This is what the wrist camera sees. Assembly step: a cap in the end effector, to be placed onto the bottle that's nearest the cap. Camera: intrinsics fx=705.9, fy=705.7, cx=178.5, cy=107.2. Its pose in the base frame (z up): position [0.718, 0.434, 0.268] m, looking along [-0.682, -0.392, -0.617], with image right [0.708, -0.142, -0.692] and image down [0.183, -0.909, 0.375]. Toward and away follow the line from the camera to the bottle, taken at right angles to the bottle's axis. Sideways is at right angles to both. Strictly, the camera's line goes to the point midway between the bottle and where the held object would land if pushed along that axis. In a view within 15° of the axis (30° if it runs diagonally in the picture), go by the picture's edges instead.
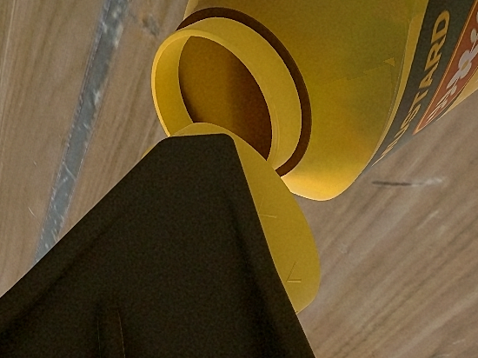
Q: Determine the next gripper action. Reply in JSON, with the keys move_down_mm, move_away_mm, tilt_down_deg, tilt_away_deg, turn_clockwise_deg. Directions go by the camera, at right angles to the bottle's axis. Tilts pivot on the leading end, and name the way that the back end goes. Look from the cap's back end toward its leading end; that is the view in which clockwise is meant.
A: {"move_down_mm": -21.2, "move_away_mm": 4.6, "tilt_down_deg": 1, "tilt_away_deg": -10, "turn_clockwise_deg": 0}
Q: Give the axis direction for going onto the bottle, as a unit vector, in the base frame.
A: [0.00, 0.00, -1.00]
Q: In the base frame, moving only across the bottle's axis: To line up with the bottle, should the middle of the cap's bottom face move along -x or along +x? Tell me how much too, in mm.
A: 16 mm -x
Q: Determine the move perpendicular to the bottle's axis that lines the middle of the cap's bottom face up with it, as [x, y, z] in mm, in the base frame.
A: [-16.4, 14.2, 0.0]
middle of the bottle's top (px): [209, 110]
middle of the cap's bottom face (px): [241, 216]
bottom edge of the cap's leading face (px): [298, 308]
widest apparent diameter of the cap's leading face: 216 px
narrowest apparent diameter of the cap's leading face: 98 px
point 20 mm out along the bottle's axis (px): [140, 149]
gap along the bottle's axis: 12 mm
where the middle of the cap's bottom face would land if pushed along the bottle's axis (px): [278, 189]
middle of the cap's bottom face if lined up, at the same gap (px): [170, 132]
